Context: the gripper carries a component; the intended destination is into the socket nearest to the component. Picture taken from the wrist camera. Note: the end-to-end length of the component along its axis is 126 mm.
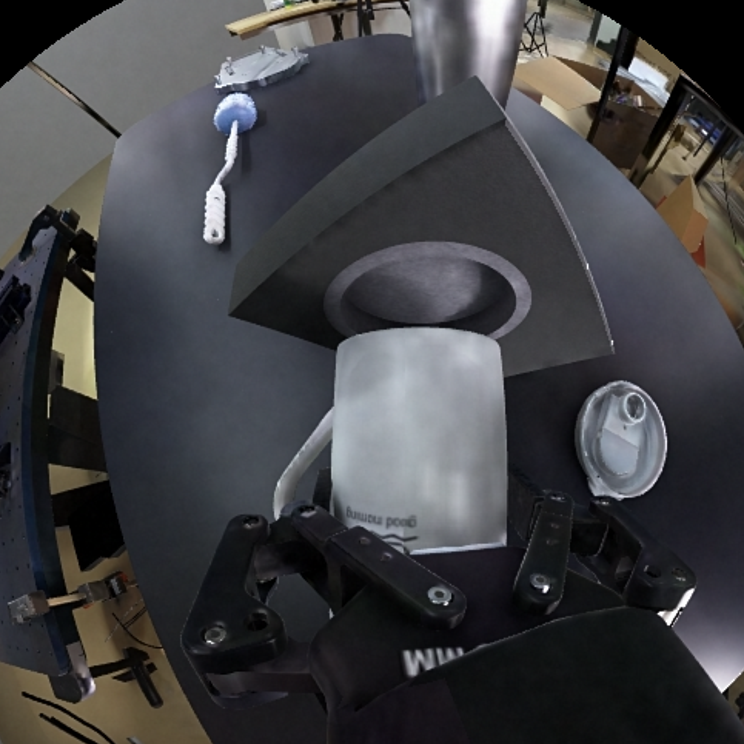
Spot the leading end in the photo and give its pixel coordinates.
[419, 345]

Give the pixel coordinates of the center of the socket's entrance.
[429, 311]

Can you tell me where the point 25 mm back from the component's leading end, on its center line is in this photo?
[420, 402]

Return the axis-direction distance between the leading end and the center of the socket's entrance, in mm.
10

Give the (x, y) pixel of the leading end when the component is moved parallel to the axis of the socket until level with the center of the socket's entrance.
[417, 325]

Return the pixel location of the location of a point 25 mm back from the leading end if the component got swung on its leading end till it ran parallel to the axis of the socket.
[422, 399]

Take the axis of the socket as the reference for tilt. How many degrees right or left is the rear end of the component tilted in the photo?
2° left.

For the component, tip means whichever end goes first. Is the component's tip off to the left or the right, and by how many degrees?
The right, 2°

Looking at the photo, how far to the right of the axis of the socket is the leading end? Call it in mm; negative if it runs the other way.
-6

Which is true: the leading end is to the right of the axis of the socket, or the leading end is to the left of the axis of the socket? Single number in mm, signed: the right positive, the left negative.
-6

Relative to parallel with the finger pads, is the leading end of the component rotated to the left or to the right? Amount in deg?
0°

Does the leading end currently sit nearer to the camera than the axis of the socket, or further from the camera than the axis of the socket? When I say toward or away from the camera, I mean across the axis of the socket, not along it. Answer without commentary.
further

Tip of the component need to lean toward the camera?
No

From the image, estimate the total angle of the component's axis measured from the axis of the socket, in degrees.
15
